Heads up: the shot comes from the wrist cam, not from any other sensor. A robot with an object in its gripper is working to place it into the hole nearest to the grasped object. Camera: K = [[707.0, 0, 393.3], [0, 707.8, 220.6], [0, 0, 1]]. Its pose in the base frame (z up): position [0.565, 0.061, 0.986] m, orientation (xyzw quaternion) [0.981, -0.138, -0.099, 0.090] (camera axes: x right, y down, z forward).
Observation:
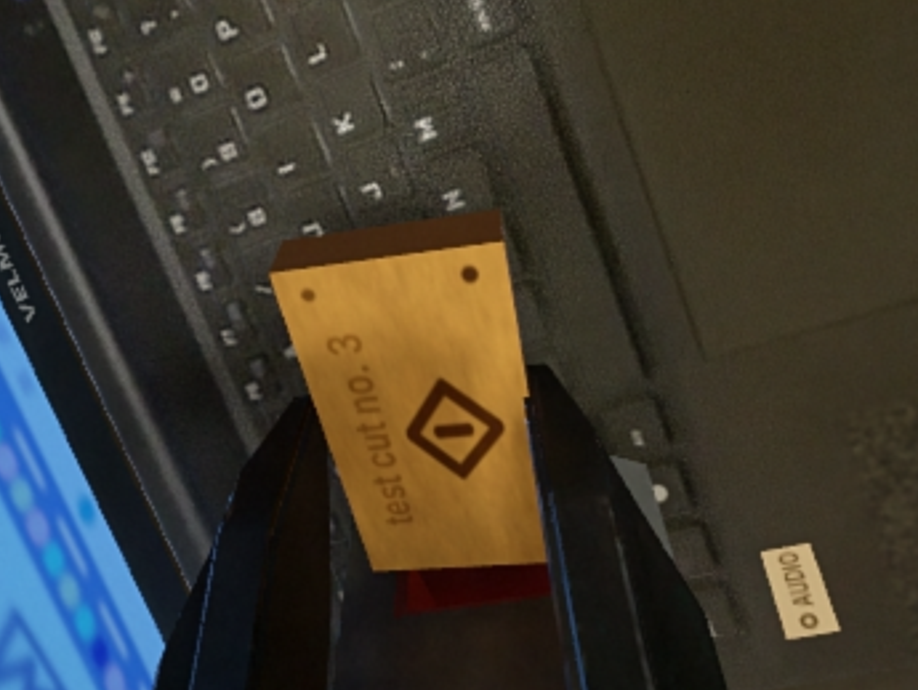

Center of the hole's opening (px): (497, 569)
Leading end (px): (462, 545)
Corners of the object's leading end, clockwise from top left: (378, 530), (549, 518), (555, 562), (373, 572)
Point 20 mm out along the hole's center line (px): (467, 504)
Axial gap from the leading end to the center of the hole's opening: 7.5 mm
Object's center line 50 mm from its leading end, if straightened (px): (370, 353)
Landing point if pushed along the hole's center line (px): (473, 568)
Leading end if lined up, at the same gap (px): (486, 546)
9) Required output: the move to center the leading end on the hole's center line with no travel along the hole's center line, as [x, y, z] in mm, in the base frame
[4.7, -0.4, 1.0]
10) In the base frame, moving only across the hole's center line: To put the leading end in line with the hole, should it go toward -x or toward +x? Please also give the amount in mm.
+x, 4.7 mm
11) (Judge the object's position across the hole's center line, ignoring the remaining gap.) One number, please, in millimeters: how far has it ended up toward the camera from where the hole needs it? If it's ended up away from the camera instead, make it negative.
-2.6 mm
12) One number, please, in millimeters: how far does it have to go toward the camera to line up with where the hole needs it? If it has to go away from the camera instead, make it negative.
+2.6 mm
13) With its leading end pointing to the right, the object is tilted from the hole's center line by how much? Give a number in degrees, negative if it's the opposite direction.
-7.5
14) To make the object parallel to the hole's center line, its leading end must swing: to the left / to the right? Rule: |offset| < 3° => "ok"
Right
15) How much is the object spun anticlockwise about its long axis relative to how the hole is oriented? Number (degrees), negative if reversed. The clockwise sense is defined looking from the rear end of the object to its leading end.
-0.4
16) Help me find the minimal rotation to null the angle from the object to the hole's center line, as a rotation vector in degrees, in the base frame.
[2, -3, 7]
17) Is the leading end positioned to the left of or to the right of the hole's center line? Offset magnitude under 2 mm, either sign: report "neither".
Left
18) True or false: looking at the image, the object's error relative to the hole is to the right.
False
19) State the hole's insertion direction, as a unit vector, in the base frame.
[0.00, -0.94, -0.35]
